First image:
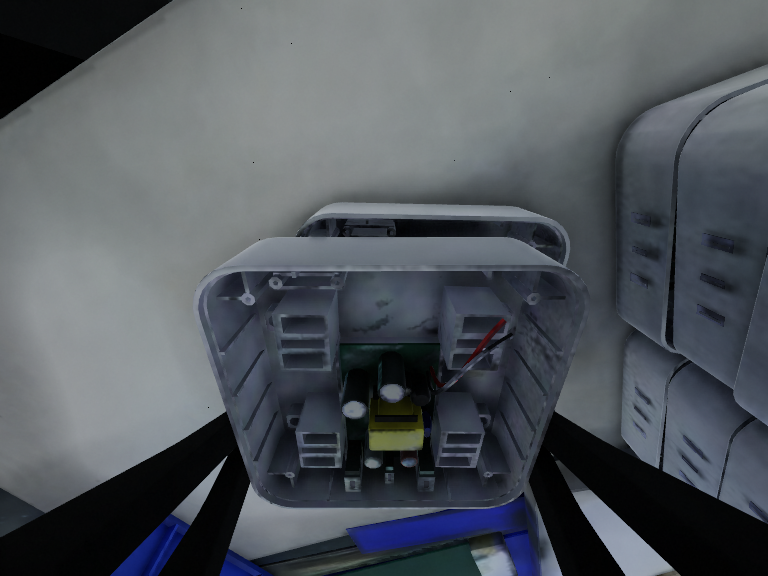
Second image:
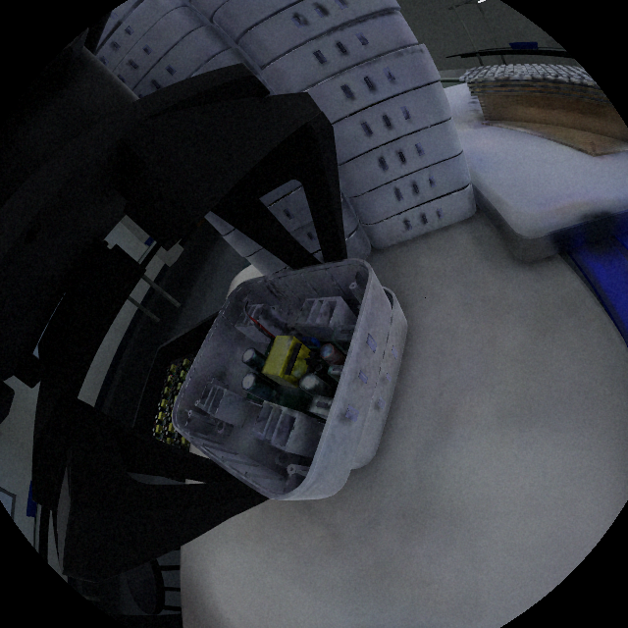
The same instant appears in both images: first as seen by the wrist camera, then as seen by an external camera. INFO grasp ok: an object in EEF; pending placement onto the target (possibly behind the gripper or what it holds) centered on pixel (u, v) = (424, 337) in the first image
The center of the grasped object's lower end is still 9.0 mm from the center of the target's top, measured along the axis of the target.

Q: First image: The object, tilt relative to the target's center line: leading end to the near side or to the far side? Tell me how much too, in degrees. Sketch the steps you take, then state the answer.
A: If it were straight, the object would be seen about 40° from end-on
It's seen about 40° from end-on
Its tail end leans 40 - 40 = 0°
=> 0 degrees

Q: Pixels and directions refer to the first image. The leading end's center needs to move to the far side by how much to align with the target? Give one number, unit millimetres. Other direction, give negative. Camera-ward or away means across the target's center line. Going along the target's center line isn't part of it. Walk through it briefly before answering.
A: The first image: leading end at (388, 361), target at (424, 337)
The second image: leading end at (284, 376), target at (298, 358)
Let g be the gap along the axis, d the offset away from the first image's camera, and s the offset to the right in the first image
s ≈ -14.4 mm
In the first image it looks 5.8 mm out along the axis: 0.59 g + 0.8 d + 0.09 s = 5.8
In the second image it looks -0.1 mm out along the axis: 0.72 g - 0.59 d + 0.37 s = -0.1
Solving: g = 9.1 mm, d = 2.2 mm
=> -2.2

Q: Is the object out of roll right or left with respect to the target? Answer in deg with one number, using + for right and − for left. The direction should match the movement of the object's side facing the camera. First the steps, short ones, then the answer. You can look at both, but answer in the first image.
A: Across its leading end, its midline runs from (261, 362) to (515, 361)
Matched to the target, that would run from (261, 359) to (514, 363)
So it's rolled about 1° left
=> -1

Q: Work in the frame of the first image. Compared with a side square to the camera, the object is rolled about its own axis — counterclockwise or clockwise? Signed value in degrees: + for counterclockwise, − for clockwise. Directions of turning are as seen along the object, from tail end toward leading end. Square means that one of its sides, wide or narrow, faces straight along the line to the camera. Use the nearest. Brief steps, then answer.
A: Across its leading end, its midline runs from (261, 362) to (515, 361)
Square to the camera, that would run from (262, 364) to (516, 358)
So it's rolled about 2° clockwise
=> -2
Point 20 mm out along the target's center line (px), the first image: (432, 374)
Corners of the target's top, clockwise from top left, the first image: (286, 210), (583, 216), (516, 423), (313, 421)
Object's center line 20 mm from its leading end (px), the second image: (256, 358)
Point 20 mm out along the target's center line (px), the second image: (275, 340)
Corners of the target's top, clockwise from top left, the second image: (274, 295), (400, 283), (348, 476), (216, 415)
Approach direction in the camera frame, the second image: [0.52, 0.57, 0.64]
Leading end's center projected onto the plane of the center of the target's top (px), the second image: (295, 383)
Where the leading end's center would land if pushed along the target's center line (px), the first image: (388, 346)

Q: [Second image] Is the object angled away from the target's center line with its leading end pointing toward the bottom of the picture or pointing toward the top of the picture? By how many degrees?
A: 0 degrees
